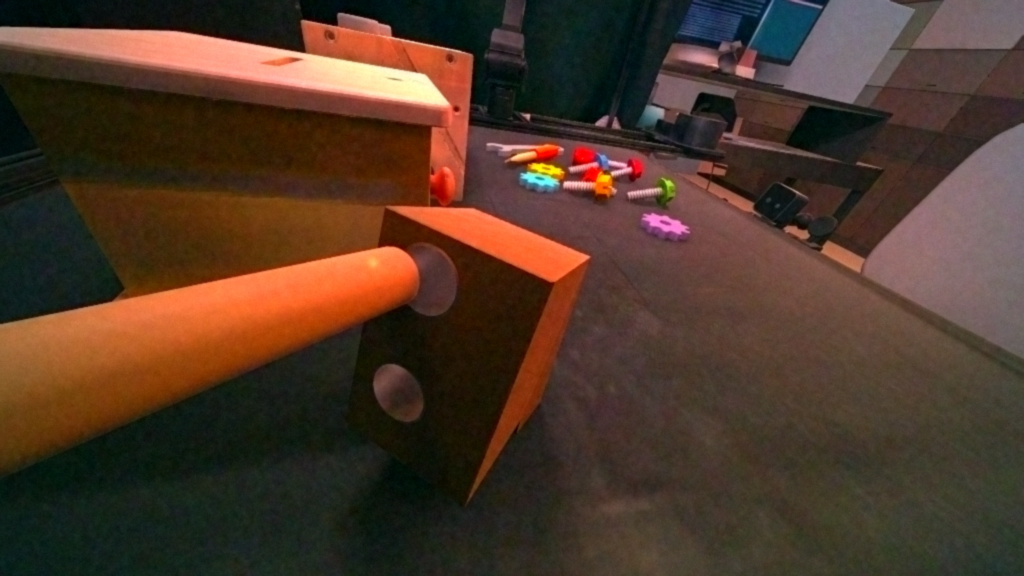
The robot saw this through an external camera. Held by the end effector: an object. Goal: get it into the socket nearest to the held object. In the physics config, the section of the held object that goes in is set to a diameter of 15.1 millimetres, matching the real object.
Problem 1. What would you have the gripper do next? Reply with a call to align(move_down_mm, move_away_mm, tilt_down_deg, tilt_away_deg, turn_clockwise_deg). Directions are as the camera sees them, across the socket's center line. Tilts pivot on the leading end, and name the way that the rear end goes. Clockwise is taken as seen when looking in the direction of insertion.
align(3.4, -5.6, -3, -3, 0)
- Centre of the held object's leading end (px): (400, 273)
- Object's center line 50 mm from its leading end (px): (97, 373)
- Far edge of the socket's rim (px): (398, 288)
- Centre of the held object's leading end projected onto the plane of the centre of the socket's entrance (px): (404, 272)
